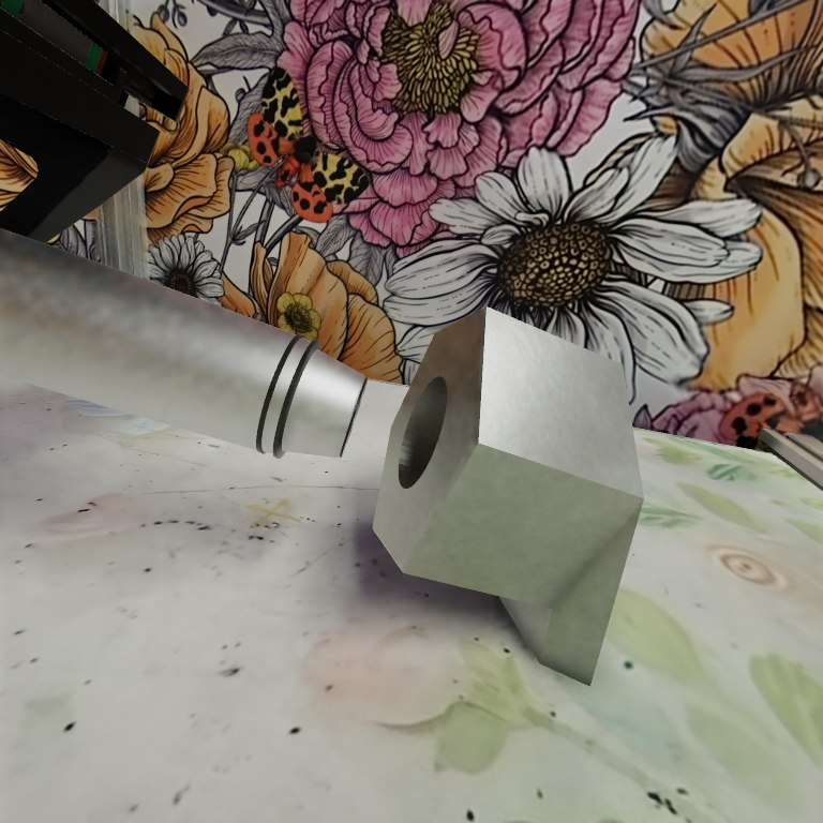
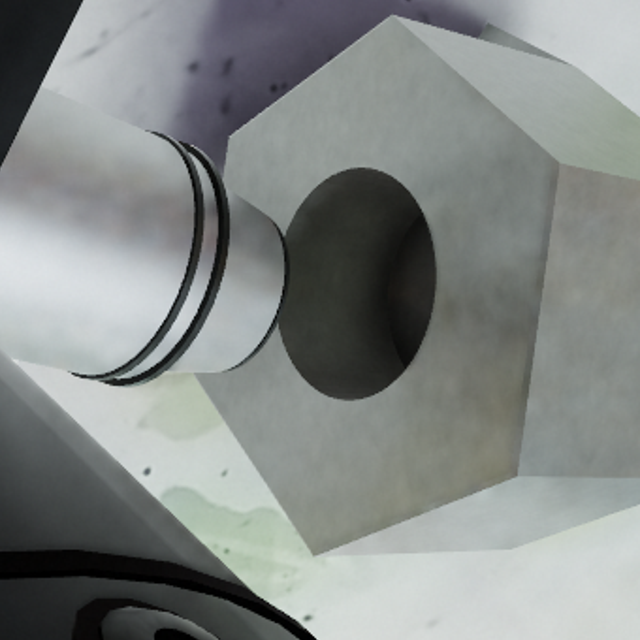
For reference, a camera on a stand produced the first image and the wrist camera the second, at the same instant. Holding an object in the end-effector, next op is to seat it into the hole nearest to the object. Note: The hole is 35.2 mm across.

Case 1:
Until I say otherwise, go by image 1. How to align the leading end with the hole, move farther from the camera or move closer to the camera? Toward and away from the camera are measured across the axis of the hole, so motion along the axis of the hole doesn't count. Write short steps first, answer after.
Image 1: leading end at x=355, y=417, hole at x=420, y=431
Image 2: leading end at x=233, y=290, hole at x=350, y=282
Let g be the gap along the axis, d the offset away from image 1's camera, and s the offset downward in image 1
s ≈ 2.1 mm
In image 1 it looks 18.8 mm out along the axis: 0.96 g + 0.29 d = 18.8
In image 2 it looks 3.2 mm across the axis (down is positive): -1.0 d - 0.08 s = 3.2
Solving: g = 20.6 mm, d = -3.4 mm
Final answer: Farther
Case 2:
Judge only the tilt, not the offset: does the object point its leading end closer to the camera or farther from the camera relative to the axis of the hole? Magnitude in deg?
9 deg closer
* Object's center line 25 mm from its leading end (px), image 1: x=269, y=389
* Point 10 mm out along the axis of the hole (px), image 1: x=390, y=421
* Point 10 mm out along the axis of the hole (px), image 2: x=301, y=276
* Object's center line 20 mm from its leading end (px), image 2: x=124, y=255
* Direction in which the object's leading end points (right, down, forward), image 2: [0.75, 0.31, 0.59]
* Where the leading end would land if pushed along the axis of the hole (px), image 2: x=337, y=301
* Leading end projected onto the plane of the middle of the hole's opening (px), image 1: x=421, y=439
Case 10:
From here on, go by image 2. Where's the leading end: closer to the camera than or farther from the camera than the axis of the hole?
Farther
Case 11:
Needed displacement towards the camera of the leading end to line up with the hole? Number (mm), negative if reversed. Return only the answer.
2.4
